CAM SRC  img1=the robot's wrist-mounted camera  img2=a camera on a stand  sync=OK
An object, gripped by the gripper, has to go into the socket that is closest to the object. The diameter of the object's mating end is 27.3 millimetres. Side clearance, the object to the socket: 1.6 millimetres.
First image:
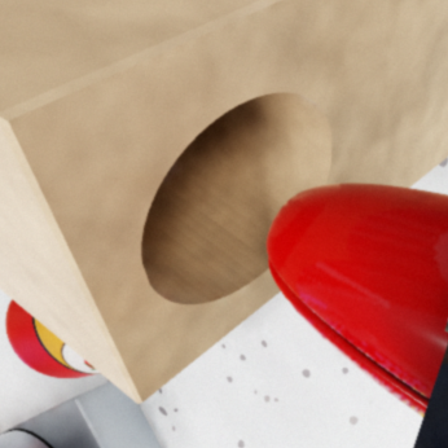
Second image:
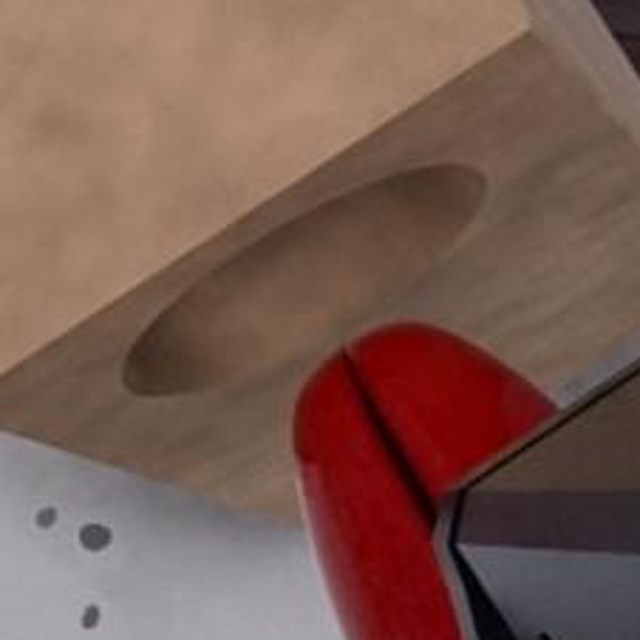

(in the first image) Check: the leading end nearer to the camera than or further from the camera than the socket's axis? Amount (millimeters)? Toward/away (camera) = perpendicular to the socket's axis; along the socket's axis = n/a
0.4 mm nearer
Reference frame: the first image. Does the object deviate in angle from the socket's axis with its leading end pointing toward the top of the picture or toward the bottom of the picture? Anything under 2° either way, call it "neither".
down
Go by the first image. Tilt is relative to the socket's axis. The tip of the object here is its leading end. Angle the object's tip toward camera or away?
away
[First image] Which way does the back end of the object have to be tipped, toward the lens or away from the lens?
Toward the lens
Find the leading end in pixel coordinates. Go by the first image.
(281, 225)
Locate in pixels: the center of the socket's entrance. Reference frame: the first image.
(249, 204)
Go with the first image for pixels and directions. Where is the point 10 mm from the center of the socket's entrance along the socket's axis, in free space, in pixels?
(308, 246)
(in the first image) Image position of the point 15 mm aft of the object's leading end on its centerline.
(388, 275)
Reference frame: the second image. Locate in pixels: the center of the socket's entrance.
(305, 284)
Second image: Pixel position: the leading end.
(346, 343)
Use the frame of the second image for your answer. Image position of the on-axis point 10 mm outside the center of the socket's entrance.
(372, 398)
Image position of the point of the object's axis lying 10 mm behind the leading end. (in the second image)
(421, 459)
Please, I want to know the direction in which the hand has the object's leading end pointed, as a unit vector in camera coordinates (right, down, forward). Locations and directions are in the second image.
[-0.53, -0.83, 0.16]
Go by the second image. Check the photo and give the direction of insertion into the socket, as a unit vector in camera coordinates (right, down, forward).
[-0.46, -0.82, 0.34]
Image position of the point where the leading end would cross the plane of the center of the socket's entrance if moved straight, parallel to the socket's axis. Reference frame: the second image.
(309, 281)
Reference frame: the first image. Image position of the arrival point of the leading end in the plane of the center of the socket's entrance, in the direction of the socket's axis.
(248, 202)
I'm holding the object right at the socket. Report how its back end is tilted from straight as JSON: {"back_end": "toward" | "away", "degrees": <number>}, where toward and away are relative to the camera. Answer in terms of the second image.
{"back_end": "away", "degrees": 11}
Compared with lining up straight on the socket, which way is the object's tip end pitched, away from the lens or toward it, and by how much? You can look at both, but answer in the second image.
Toward the lens, 11°
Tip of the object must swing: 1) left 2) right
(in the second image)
2
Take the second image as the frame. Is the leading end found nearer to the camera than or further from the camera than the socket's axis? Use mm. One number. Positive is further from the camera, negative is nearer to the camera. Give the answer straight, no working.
-0.1
